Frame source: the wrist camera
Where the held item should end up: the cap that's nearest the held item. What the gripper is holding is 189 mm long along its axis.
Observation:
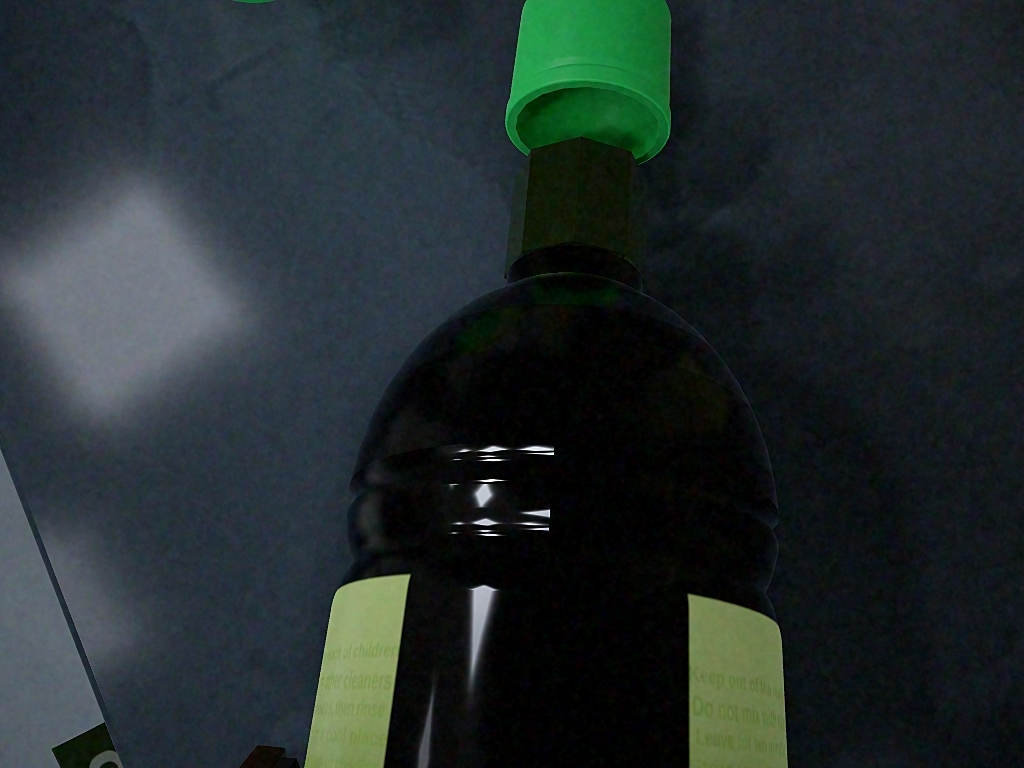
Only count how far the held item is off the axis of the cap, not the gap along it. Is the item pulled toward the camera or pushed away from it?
pushed

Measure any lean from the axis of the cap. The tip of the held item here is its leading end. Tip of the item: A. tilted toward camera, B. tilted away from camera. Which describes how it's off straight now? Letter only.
B

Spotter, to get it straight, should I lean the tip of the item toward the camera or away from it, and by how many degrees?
Toward the camera, 7°

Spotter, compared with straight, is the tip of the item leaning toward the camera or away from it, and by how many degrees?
Away from the camera, 7°
